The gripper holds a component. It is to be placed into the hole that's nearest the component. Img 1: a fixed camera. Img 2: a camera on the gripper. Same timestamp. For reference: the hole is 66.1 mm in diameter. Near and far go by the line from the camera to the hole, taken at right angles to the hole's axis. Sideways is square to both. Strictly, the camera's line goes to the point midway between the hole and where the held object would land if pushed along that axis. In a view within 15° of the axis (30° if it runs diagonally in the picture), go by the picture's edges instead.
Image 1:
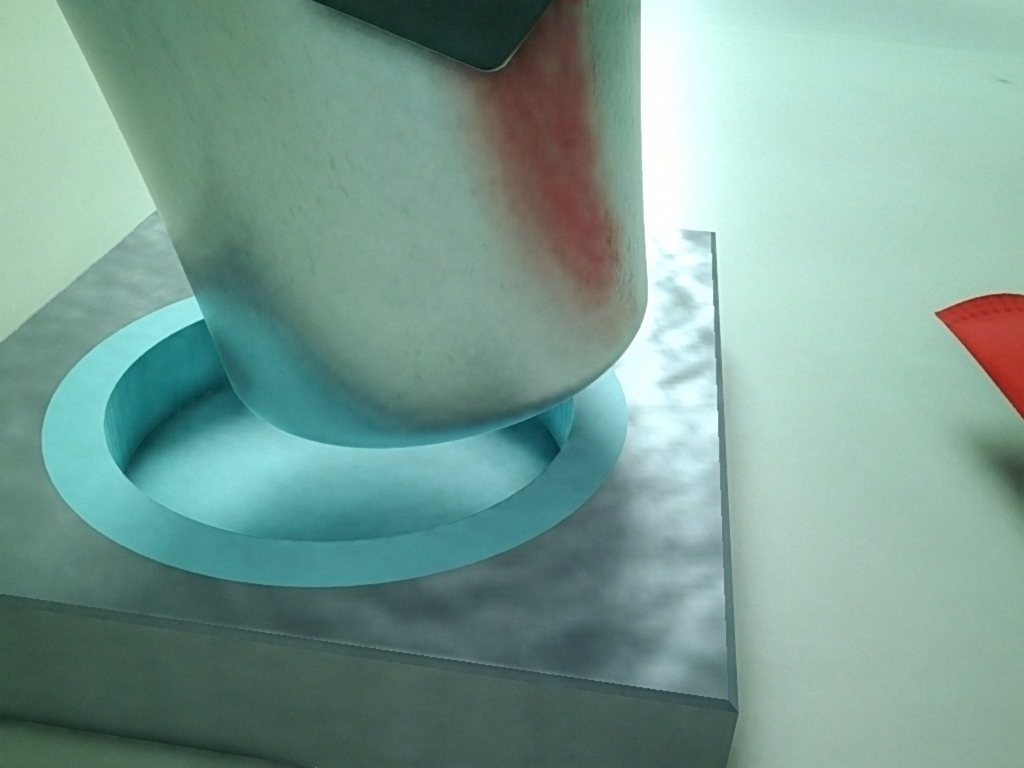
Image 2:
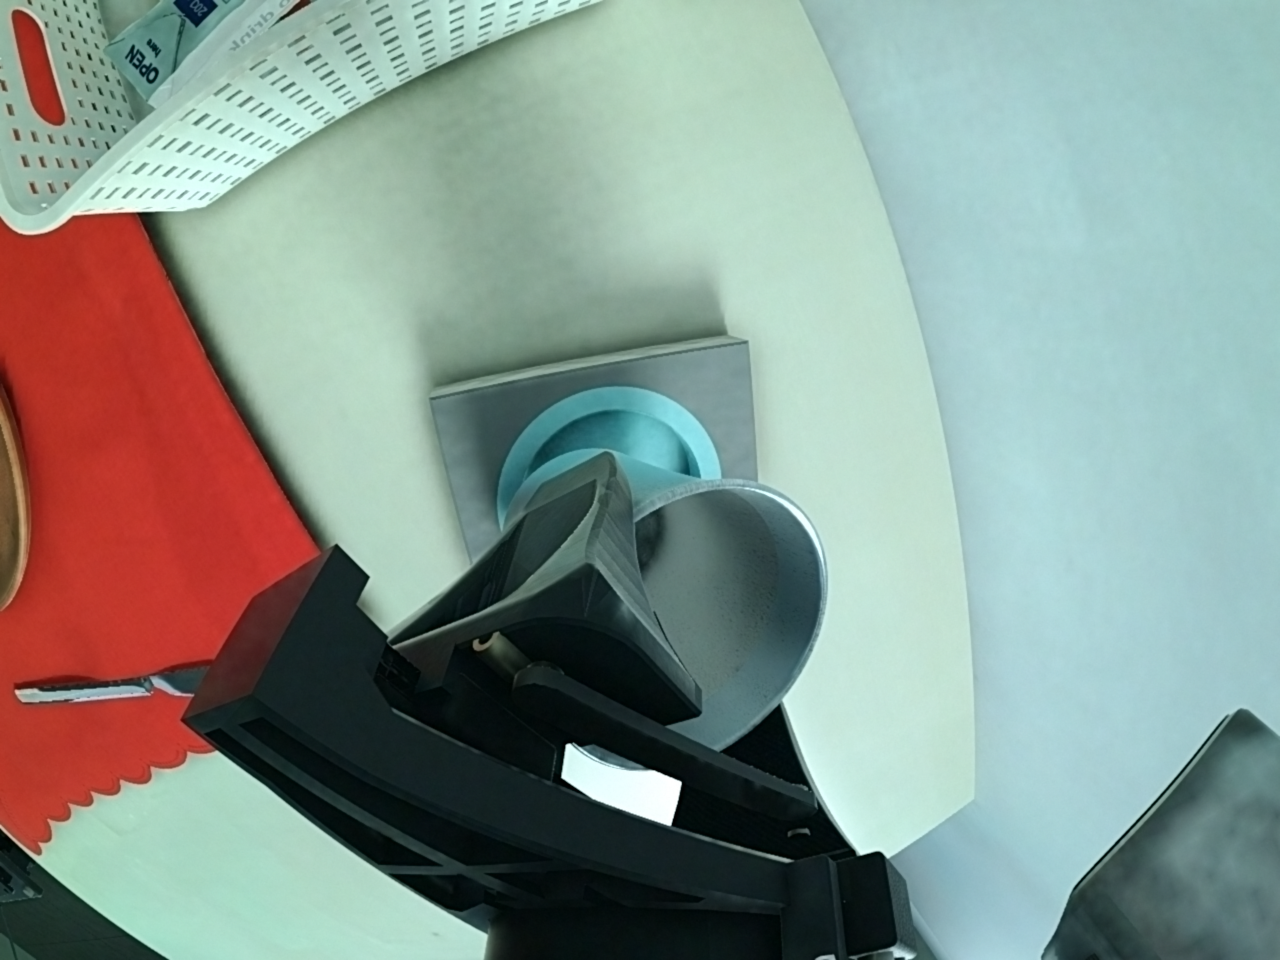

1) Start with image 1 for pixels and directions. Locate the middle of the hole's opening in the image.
(346, 392)
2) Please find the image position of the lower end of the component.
(442, 339)
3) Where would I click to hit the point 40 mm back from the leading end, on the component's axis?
(380, 62)
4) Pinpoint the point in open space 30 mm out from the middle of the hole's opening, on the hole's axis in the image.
(337, 197)
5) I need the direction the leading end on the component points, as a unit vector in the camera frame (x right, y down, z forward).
[0.16, 0.84, 0.52]
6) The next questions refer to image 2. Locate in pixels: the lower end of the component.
(584, 532)
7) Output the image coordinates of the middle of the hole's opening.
(613, 501)
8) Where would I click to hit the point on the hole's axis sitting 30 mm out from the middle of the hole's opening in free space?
(634, 536)
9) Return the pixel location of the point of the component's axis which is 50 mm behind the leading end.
(649, 592)
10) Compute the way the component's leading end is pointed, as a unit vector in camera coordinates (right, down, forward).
[-0.43, -0.25, 0.87]
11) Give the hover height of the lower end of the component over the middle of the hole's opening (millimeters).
7.4 mm
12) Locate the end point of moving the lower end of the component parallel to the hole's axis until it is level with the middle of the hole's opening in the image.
(580, 523)
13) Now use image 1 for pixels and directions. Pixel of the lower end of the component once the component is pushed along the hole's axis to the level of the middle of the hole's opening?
(441, 382)
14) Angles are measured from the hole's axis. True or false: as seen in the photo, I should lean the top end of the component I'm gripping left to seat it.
False
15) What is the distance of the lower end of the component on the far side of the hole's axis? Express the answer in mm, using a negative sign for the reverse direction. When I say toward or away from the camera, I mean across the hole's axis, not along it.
2.4
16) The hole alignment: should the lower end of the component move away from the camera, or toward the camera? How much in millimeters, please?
toward, 2.4 mm
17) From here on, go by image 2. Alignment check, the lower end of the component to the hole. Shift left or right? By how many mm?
right, 14.0 mm
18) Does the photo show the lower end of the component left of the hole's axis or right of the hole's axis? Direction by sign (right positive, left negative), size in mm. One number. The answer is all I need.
-14.0
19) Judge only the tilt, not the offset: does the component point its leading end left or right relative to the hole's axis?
left
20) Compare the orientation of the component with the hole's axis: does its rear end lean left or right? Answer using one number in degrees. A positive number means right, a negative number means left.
12
